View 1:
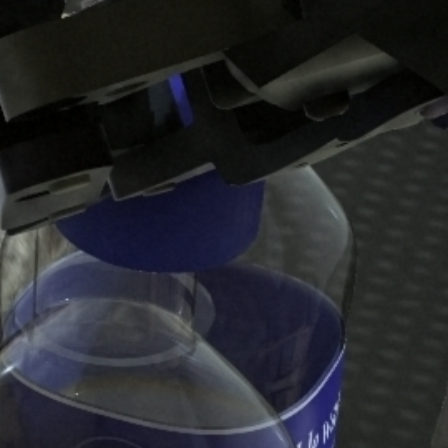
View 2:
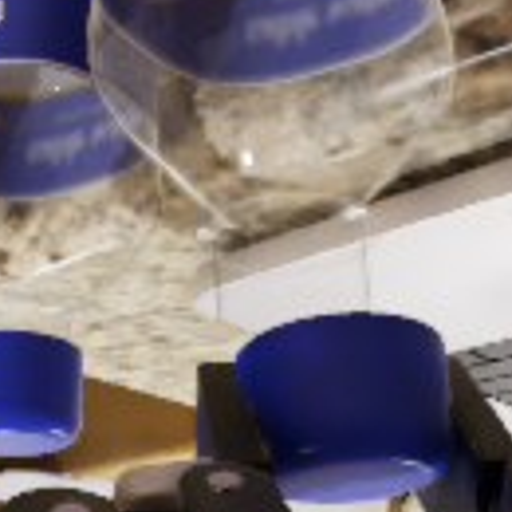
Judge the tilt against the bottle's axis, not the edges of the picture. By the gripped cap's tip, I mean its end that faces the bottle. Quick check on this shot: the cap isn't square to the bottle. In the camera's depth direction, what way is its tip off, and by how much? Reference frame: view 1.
Away from the camera, 4°

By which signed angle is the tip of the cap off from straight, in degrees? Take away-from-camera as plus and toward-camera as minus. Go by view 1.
+4°

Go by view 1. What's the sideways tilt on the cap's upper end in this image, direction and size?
Right, 2°

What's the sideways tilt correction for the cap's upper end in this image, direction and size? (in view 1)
Left, 2°

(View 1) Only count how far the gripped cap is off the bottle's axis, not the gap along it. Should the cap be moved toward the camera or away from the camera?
away from the camera

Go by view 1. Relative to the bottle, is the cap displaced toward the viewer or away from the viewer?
Toward the viewer

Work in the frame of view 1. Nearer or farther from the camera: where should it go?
farther

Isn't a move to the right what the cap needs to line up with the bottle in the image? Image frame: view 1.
No

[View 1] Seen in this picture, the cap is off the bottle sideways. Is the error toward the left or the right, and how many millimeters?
Toward the right, 5.3 mm

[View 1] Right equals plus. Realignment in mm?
-5.3 mm
